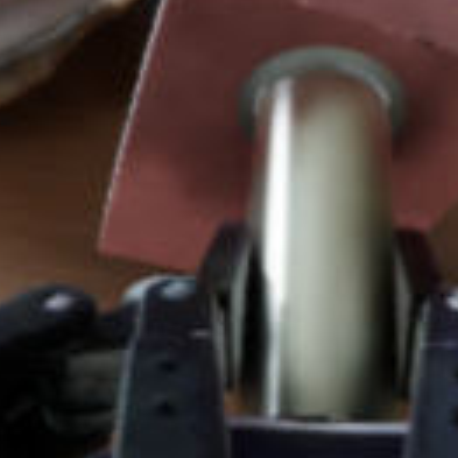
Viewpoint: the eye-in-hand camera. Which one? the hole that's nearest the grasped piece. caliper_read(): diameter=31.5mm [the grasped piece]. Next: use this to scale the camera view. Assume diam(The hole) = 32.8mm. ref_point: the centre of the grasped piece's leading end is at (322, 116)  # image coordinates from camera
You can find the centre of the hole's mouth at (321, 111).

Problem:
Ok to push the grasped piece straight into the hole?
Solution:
Not yet. Swing the grasped piece's tail end 4° nearer to the camera, pivoting on its leading end. Then slide it straight in.

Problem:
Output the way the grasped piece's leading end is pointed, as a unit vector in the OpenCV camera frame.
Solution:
[0.00, -0.86, 0.51]

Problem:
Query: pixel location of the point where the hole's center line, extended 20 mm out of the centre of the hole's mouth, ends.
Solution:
(321, 174)

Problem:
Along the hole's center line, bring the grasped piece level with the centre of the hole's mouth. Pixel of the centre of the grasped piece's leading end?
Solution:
(322, 110)

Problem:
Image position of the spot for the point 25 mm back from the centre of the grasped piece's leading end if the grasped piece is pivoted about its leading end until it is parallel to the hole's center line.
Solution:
(323, 198)
